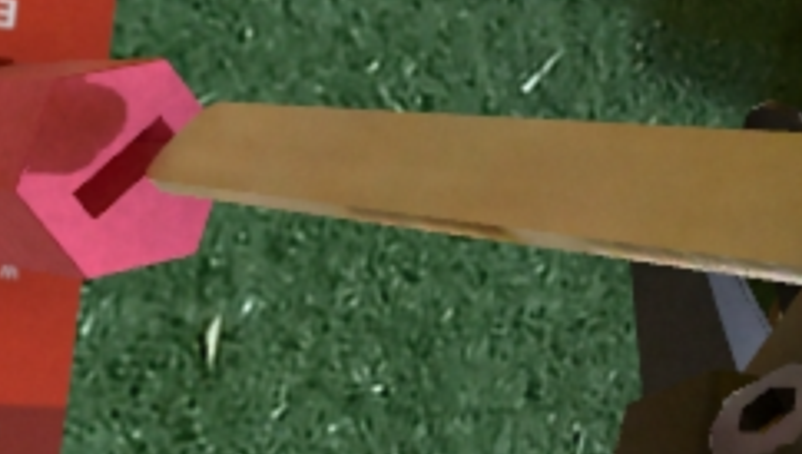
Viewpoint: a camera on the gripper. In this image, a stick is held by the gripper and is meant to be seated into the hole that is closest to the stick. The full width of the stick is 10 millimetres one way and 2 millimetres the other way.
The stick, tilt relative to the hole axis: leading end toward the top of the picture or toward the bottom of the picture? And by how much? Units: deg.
up, 1°
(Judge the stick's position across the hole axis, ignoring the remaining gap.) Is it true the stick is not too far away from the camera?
No
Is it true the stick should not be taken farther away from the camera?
Yes
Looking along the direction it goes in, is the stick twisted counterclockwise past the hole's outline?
Yes.
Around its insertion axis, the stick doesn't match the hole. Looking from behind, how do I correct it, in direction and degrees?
Clockwise by 6°
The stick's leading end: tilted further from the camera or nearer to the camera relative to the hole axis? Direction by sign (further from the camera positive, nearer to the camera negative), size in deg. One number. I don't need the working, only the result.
1
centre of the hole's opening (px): (127, 167)
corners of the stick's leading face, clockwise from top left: (202, 106), (216, 120), (154, 187), (140, 172)
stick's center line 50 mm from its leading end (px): (427, 170)
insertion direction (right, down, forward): [-0.58, 0.07, 0.81]
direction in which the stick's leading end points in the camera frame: [-0.57, 0.05, 0.82]
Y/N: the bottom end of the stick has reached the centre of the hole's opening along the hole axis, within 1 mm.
no
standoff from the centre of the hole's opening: 7.5 mm
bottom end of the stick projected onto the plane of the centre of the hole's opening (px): (148, 144)
